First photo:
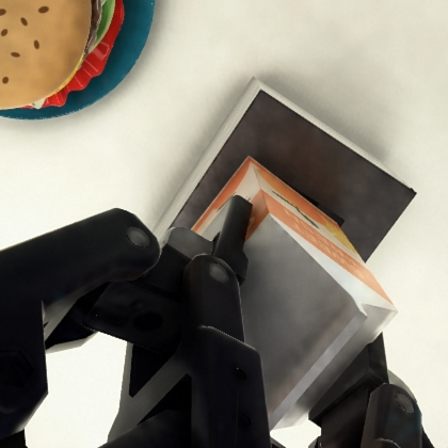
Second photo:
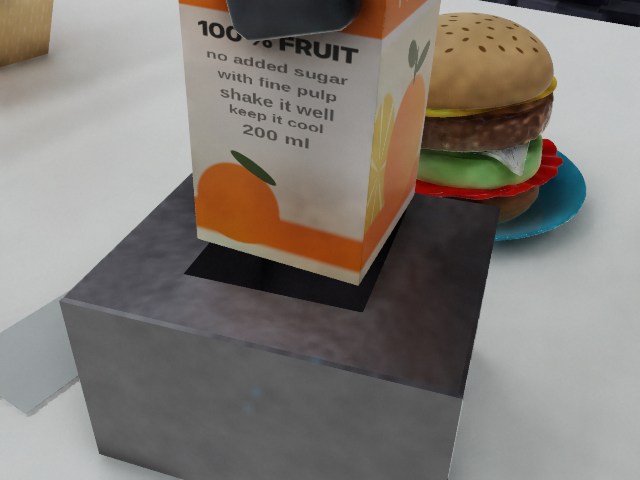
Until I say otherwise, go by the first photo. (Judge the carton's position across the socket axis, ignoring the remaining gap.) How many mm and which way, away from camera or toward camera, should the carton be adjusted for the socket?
3 mm away from the camera.
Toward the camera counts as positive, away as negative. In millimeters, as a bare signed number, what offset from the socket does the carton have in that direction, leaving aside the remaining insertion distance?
3
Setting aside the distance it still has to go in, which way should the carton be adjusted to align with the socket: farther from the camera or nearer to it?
Farther
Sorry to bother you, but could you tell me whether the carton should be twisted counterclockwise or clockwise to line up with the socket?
Counterclockwise
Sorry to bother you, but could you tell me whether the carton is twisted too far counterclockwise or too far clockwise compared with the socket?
Clockwise
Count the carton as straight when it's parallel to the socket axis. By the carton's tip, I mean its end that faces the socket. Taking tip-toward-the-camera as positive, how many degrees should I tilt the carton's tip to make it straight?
2 degrees
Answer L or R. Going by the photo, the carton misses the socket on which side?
L
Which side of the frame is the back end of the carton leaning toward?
Right
